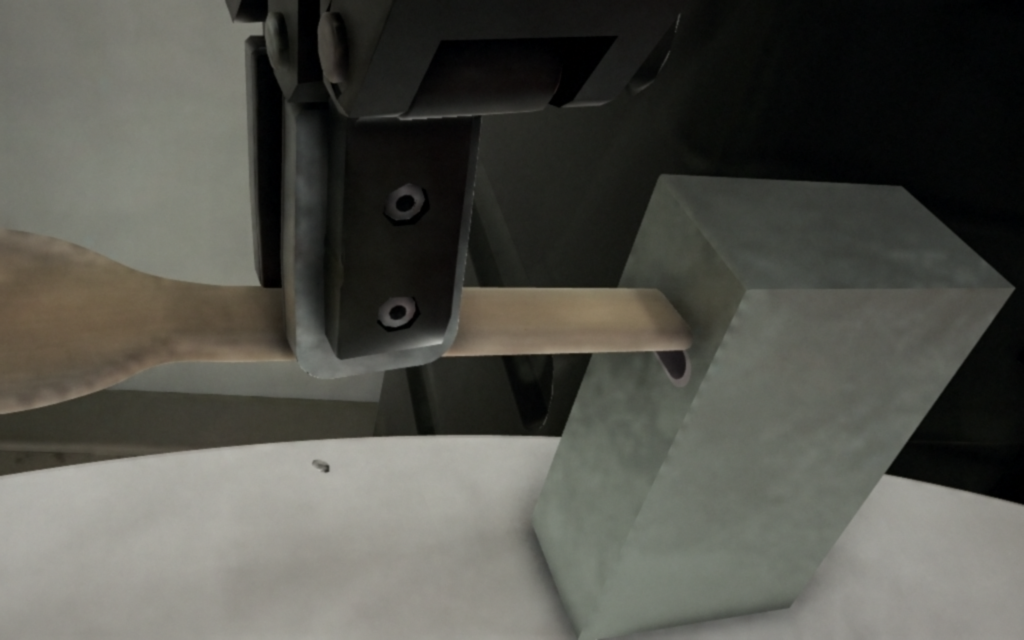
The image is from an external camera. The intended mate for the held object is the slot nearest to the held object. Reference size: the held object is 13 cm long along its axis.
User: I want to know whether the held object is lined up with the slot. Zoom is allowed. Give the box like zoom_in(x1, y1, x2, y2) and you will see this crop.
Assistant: zoom_in(420, 140, 790, 510)
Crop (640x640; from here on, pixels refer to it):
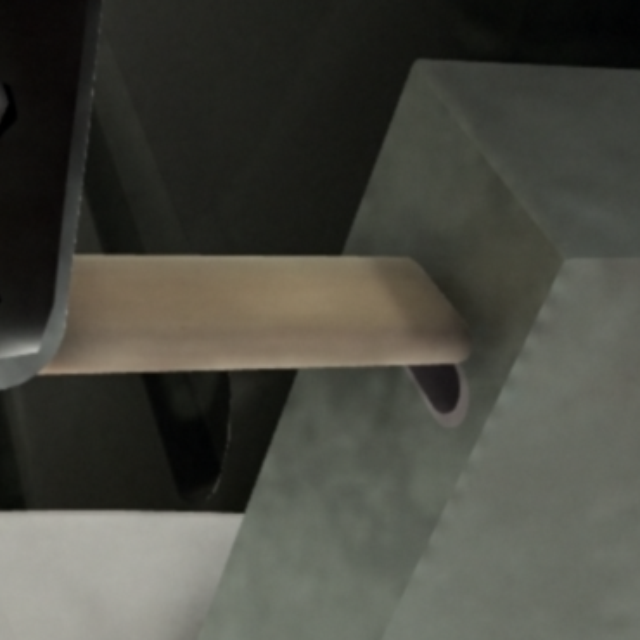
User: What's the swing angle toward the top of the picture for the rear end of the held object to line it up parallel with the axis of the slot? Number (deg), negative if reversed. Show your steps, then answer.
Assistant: Leading end at (438, 309)
30 mm back along its center line: (178, 309)
If it were straight, that would be at (156, 314)
The difference has a component of 3.4 px toward the top of the picture
At about 11.05 px/mm, that's 3.4 / 11.05 = 0.3 mm
Its rear end leans asin(0.3 / 30) = 1° that way, so its leading end points toward the bottom of the picture
Answer: -1
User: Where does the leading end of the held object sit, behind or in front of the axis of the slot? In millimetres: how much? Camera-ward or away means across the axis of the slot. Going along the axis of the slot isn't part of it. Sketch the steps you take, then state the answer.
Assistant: Leading end at (438, 309), slot at (424, 356)
Gap along the axis ≈ 1.1 mm
Pushed straight in, it lands at (448, 309)
Its miss has a component of 24.7 px toward the viewer
Scale that way ≈ 5.32 px/mm
Offset = 24.7 / 5.32 = 4.6 mm
Answer: In front, 4.6 mm
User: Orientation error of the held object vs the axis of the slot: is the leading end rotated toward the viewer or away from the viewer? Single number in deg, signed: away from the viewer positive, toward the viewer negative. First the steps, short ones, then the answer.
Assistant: If it were straight, the held object would be seen about 58° from end-on
It's seen about 50° from end-on
Its rear end leans 58 - 50 = 8° toward the viewer, so its leading end points away from the viewer
Answer: 8
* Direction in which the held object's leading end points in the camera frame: [0.86, 0.00, 0.50]
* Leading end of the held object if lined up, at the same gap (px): (415, 356)
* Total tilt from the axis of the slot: 8 degrees
